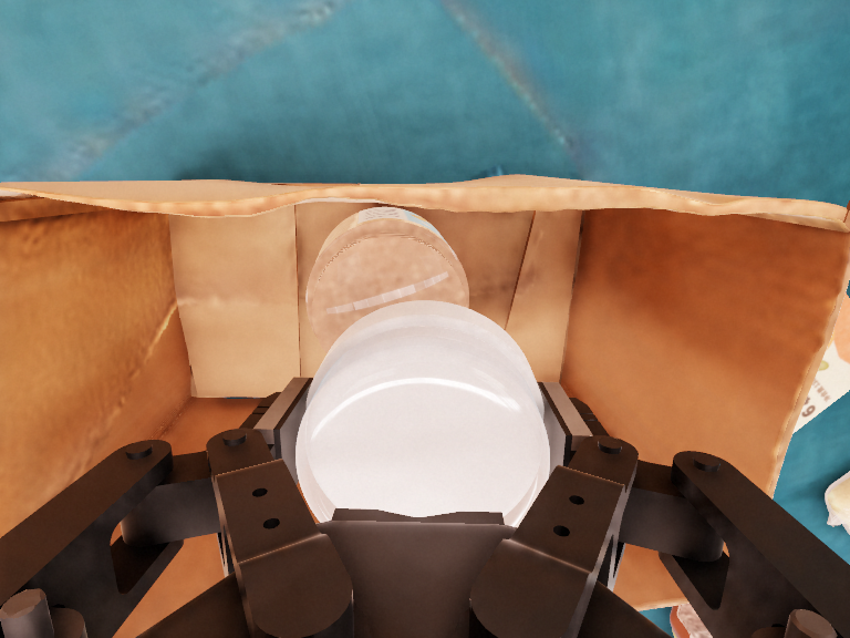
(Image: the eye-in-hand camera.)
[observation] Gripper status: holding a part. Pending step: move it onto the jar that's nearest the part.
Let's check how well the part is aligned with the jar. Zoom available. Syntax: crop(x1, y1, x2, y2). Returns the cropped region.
crop(170, 170, 540, 540)
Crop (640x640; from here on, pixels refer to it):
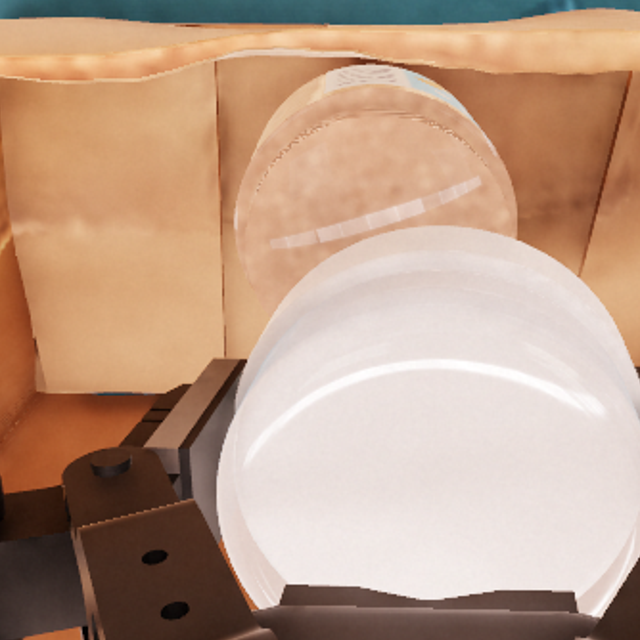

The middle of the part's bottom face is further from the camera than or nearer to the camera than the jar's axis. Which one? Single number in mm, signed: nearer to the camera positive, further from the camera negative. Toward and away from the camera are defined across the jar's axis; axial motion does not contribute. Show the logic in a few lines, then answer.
Leading end at (441, 407), jar at (381, 250)
Gap along the axis ≈ 44.1 mm
Pushed straight on, it lands at (421, 310)
Its miss has a component of 66.3 px further from the camera
Scale that way ≈ 3.98 px/mm
Offset = 66.3 / 3.98 = 16.7 mm
Answer: -16.7

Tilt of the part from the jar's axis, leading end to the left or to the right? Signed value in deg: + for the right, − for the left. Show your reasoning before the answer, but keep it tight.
Leading end at (441, 407)
30 mm back along its center line: (435, 505)
If it were straight, that would be at (463, 508)
The difference has a component of 26.5 px to the left
At about 6.59 px/mm, that's 26.5 / 6.59 = 4.0 mm
Its rear end leans asin(4.0 / 30) = 8° that way, so its leading end points to the right
Answer: +8

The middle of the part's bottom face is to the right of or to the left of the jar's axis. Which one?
Right

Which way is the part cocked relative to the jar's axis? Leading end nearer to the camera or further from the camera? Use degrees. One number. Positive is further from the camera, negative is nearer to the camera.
+3

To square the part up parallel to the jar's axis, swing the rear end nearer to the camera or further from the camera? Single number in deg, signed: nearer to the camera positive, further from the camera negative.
-3

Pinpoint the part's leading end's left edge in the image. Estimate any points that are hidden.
(256, 428)

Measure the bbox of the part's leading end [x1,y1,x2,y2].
[252, 225, 633, 563]

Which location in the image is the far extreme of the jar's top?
(402, 367)

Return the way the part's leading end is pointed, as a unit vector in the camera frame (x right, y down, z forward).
[0.03, -0.33, 0.94]

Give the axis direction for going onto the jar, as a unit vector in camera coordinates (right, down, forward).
[-0.11, -0.35, 0.93]

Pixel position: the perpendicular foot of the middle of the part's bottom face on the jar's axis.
(391, 333)

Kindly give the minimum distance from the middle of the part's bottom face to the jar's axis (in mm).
18.0
